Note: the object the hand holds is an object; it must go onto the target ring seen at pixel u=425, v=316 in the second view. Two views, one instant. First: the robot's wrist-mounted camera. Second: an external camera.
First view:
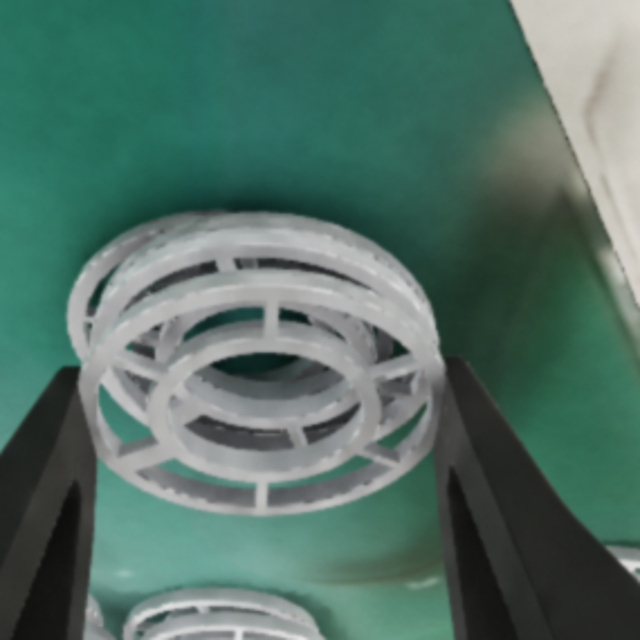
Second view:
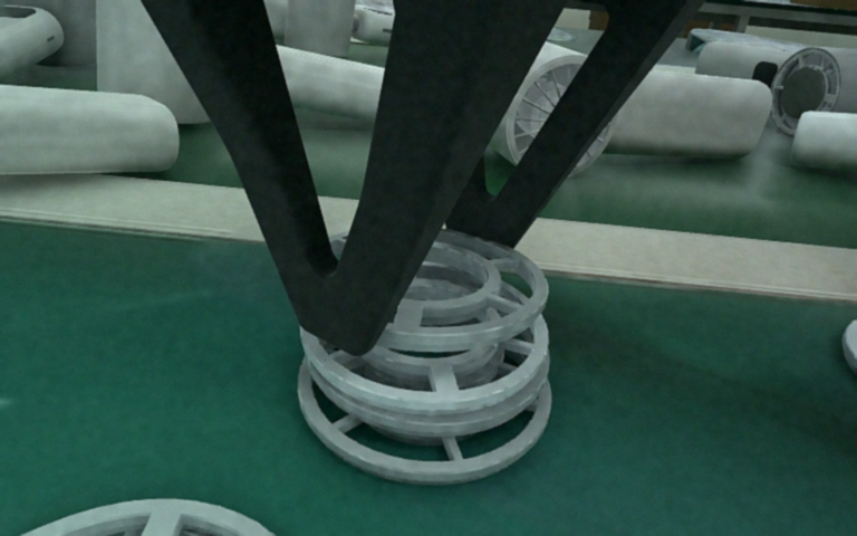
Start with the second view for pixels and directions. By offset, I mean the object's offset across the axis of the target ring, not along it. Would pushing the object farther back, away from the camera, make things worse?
Yes
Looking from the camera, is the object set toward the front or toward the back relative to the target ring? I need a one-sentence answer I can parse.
It is set toward the back.
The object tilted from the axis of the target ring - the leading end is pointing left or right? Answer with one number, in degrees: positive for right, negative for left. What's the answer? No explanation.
1
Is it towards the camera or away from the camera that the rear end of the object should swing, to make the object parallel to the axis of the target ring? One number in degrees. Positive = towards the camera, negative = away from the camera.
4
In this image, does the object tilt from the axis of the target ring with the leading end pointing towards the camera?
yes
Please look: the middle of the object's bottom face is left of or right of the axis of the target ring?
left
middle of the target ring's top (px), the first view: (266, 369)
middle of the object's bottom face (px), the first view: (265, 393)
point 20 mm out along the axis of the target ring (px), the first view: (258, 486)
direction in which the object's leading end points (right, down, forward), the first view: [-0.06, -0.71, 0.70]
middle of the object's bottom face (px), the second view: (419, 288)
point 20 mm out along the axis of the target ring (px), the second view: (433, 231)
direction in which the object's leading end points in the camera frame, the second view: [-0.07, 0.91, 0.41]
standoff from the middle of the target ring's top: 6 mm
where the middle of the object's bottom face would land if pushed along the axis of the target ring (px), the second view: (417, 312)
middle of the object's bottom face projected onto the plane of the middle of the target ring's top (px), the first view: (268, 360)
